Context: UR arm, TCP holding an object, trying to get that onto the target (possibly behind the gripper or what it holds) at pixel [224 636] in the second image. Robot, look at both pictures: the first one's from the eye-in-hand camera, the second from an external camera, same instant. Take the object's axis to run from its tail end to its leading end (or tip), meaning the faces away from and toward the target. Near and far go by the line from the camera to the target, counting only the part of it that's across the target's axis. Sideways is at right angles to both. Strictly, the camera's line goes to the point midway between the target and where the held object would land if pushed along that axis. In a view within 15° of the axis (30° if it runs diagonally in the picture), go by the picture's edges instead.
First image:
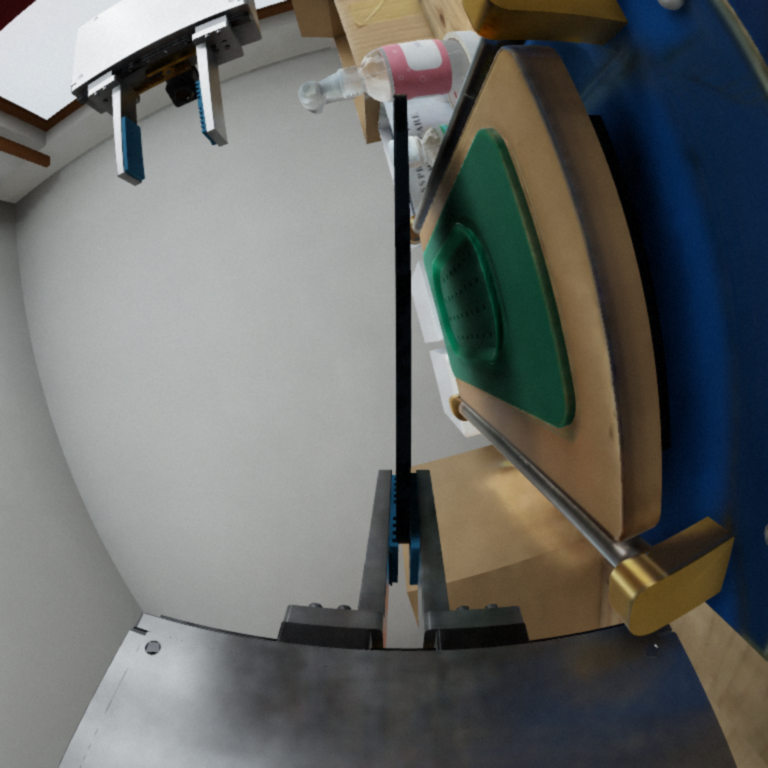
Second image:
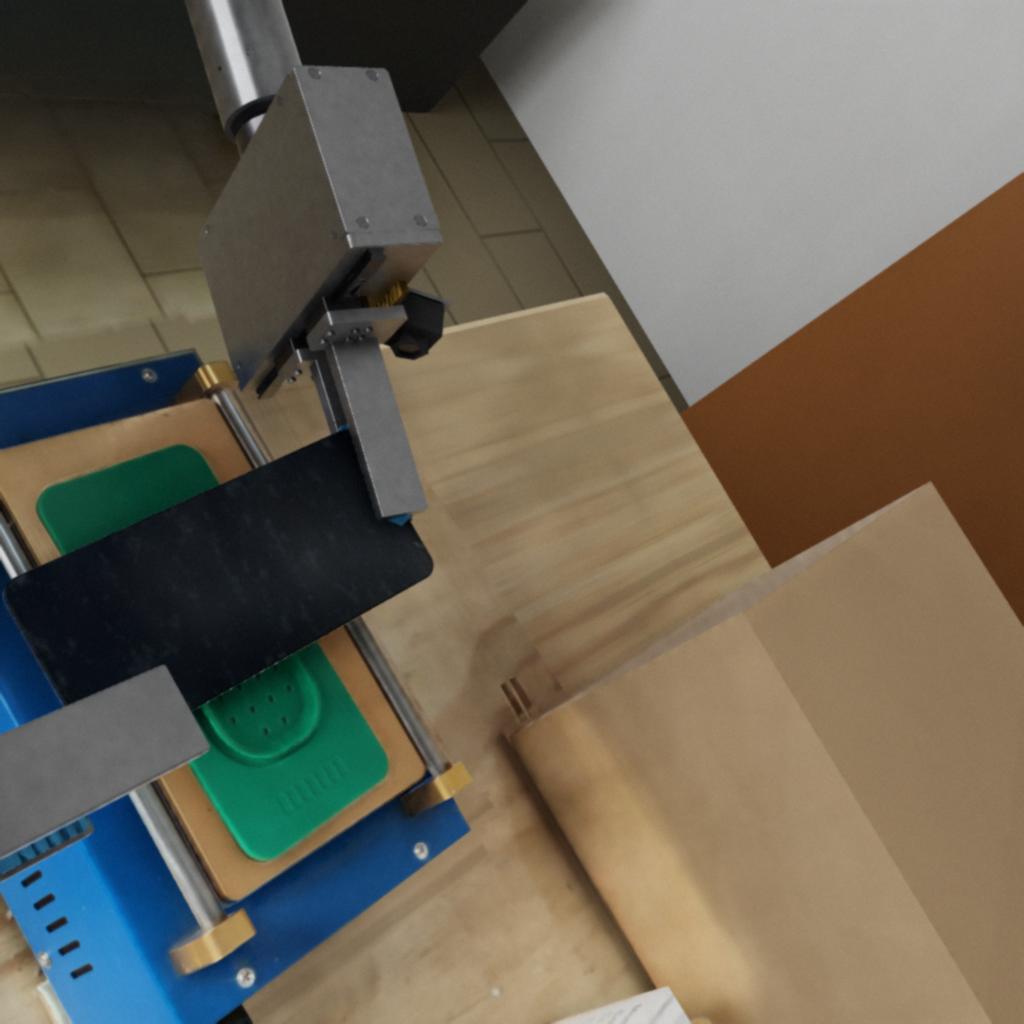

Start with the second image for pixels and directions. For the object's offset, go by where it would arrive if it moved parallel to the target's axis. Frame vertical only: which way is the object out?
Toward the top

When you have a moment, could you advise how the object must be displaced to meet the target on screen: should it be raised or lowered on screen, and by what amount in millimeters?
Lowered, 15 mm

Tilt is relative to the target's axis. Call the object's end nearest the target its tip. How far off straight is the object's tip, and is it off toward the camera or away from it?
15°, away from the camera

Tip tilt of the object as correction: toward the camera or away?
As correction, the tip should be tilted 15° toward the camera.

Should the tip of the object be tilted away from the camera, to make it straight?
No
